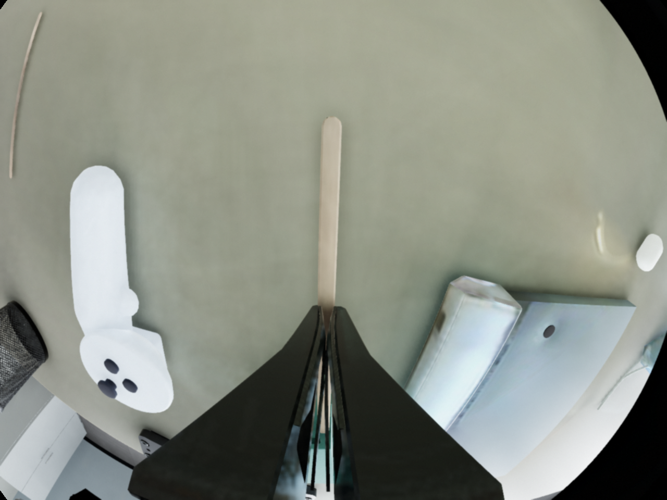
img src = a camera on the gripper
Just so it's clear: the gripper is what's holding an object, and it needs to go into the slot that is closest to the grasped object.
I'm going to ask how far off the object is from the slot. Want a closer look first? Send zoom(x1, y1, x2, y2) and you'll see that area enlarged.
zoom(280, 370, 380, 470)
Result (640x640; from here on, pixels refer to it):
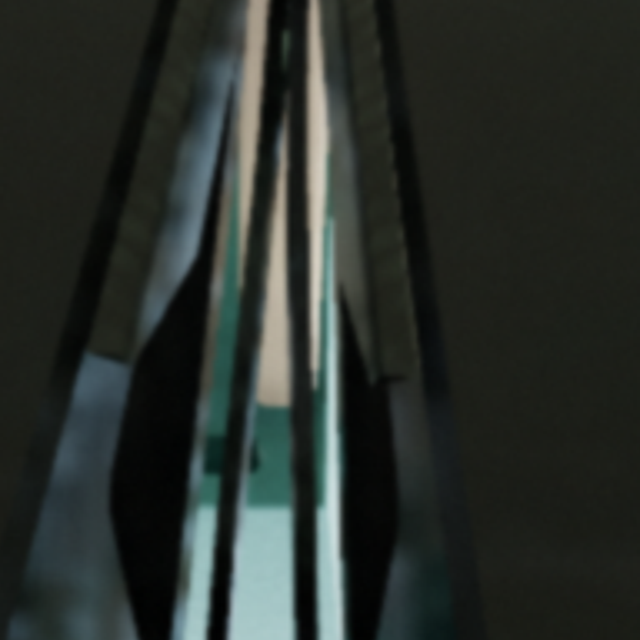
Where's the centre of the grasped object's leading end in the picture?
(277, 402)
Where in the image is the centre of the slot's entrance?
(211, 454)
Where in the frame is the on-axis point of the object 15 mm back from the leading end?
(279, 294)
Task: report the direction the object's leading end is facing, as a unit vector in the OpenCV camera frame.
[-0.03, 0.95, 0.32]
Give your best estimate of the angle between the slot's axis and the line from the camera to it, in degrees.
31 degrees
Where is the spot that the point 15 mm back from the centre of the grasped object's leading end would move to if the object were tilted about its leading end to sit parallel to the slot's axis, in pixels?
(265, 298)
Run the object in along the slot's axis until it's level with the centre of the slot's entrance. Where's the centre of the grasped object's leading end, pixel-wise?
(279, 413)
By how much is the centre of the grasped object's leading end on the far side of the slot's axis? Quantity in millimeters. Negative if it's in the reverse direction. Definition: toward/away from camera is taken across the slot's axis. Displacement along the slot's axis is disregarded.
+3.4
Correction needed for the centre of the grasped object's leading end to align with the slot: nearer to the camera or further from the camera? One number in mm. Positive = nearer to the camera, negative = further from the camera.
+3.4
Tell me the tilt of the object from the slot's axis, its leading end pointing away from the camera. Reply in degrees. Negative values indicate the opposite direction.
-1
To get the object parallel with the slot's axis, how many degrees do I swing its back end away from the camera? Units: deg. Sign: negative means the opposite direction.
-1
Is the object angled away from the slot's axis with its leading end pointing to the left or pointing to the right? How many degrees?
left, 4 degrees
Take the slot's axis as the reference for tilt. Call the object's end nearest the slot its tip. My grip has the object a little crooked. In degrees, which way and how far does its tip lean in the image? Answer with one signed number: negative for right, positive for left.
4°
